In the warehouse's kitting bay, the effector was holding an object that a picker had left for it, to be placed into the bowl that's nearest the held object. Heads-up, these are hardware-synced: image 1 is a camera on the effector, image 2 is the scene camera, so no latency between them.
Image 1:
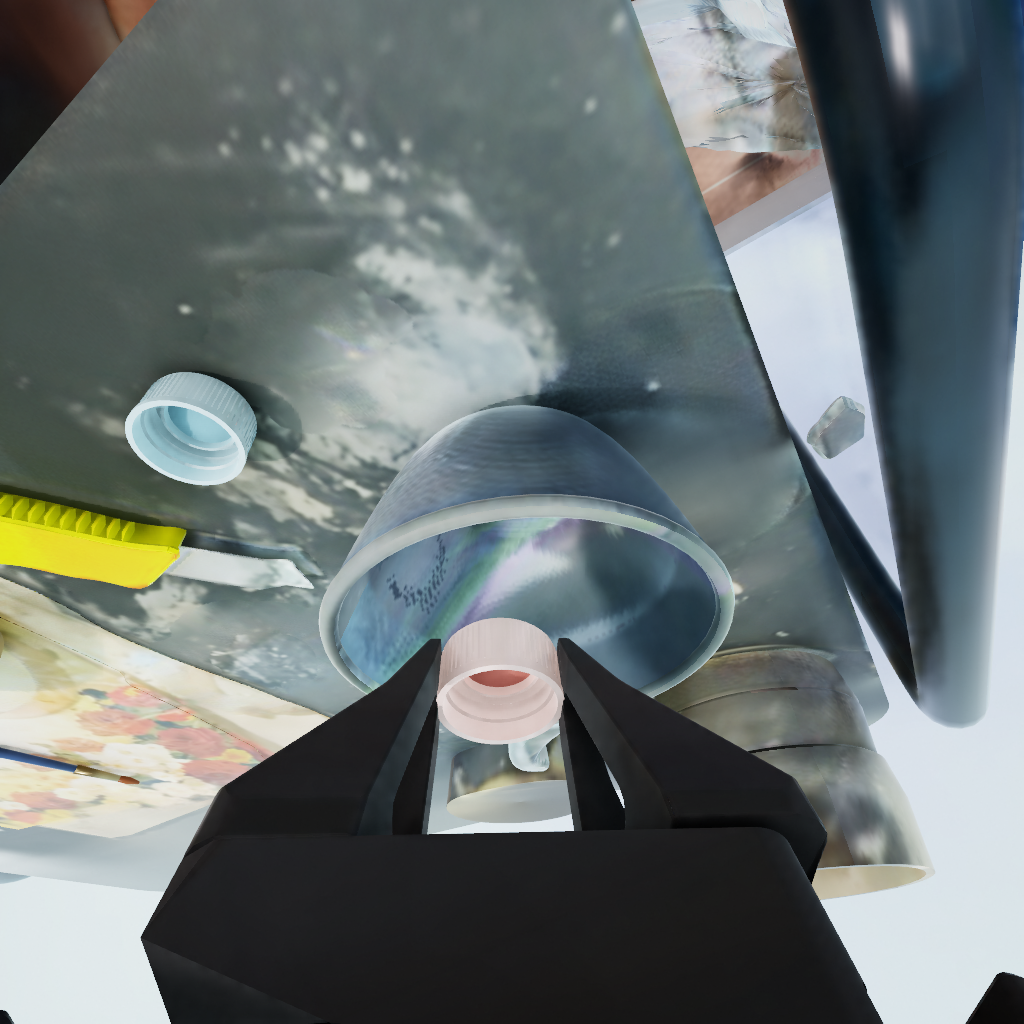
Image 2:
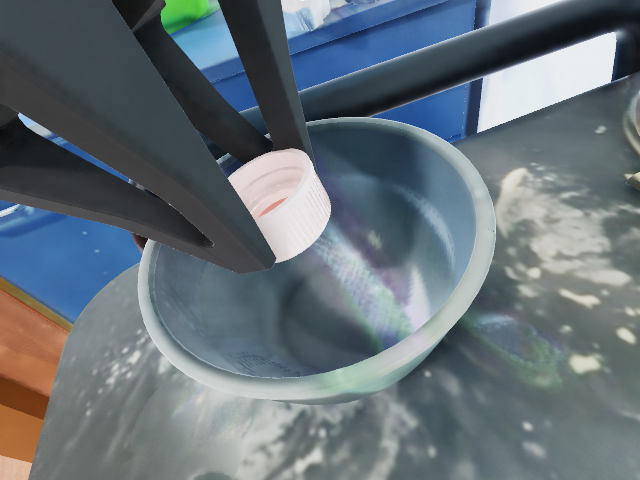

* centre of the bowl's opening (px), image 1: (528, 647)
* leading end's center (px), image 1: (499, 655)
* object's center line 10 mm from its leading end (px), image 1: (499, 686)
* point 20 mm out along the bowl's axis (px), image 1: (534, 719)
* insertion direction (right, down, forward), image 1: [-0.05, -0.72, 0.69]
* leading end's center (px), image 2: (285, 225)
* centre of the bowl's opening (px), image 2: (302, 213)
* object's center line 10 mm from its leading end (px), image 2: (268, 201)
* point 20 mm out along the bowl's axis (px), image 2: (283, 162)
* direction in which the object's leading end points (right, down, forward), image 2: [0.41, 0.64, 0.65]
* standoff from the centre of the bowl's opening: 2.9 mm
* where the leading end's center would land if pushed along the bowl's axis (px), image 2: (288, 232)
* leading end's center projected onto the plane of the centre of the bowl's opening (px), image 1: (498, 645)

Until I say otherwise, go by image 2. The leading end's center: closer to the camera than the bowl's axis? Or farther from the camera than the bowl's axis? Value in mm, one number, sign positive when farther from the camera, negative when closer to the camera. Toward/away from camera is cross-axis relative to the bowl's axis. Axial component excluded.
-5.7

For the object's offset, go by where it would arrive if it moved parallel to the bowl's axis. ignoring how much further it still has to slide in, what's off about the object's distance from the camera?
it's too close

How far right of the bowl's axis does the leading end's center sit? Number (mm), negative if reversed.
-6.1

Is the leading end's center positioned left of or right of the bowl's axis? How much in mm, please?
6.1 mm left

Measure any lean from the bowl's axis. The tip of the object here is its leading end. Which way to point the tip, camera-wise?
Away from the camera.

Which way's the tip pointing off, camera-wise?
Toward the camera.

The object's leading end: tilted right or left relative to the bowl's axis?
right

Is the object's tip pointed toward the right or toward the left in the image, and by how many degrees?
Toward the right, 10°

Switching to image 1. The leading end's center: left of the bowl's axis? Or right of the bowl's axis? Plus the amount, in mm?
8.1 mm left
